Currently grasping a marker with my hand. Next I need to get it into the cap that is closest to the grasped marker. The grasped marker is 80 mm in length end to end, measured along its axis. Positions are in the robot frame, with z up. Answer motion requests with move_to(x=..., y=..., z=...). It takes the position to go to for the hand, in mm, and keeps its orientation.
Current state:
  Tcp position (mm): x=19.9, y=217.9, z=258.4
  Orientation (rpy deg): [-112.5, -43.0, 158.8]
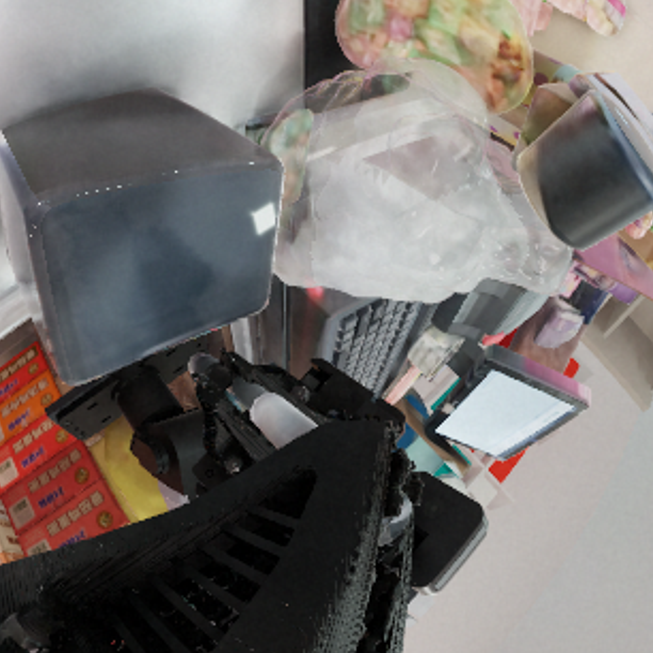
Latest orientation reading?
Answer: [-112.5, -43.0, 158.8]

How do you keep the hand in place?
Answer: move_to(x=19.9, y=217.9, z=258.4)
